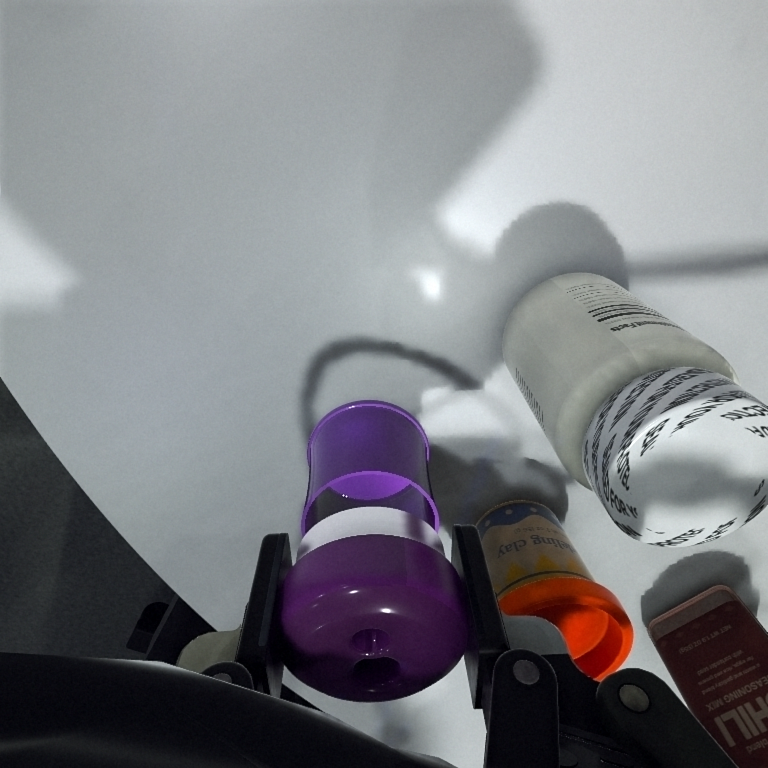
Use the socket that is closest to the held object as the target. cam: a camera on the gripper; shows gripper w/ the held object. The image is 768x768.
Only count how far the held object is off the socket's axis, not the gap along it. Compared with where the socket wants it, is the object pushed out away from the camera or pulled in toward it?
Pulled in
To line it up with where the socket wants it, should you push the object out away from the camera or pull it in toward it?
Push out
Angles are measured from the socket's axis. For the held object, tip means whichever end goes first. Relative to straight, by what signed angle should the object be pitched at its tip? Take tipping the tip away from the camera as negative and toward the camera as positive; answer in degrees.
-4.9°
